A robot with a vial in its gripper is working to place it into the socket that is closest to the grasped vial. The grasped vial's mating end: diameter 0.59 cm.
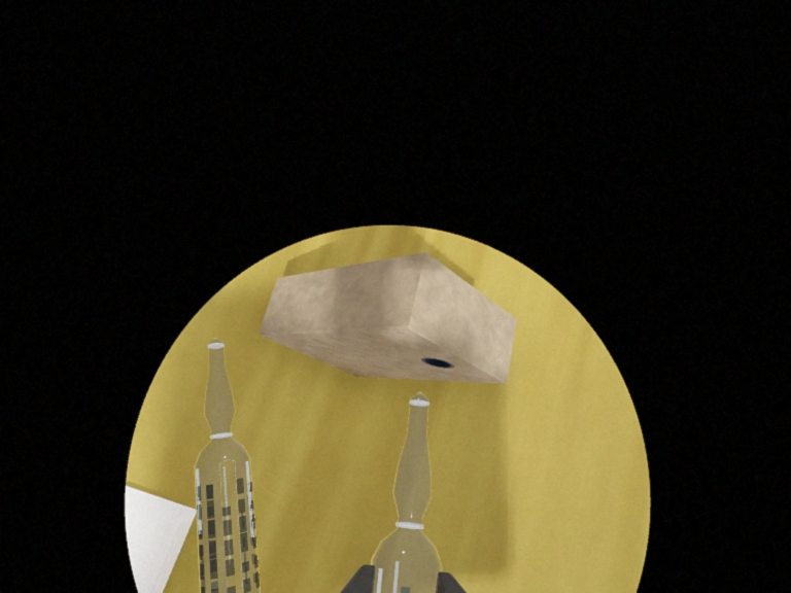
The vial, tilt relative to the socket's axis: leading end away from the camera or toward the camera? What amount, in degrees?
toward, 1°

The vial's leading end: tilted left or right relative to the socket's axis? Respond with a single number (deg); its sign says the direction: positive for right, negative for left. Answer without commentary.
-8

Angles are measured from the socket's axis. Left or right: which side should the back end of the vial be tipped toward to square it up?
Left

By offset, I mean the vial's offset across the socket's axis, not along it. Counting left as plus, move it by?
-2.8 mm

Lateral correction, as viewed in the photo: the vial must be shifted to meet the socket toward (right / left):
Right

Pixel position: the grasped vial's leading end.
(420, 391)

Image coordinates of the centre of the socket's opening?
(437, 363)

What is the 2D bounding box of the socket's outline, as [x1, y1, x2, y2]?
[424, 358, 450, 367]

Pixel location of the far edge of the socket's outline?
(436, 366)

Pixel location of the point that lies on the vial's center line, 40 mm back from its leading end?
(406, 562)

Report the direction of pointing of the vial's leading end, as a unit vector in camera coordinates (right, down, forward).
[0.09, -0.94, 0.33]

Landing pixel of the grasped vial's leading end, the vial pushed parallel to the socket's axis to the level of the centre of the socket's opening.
(426, 361)
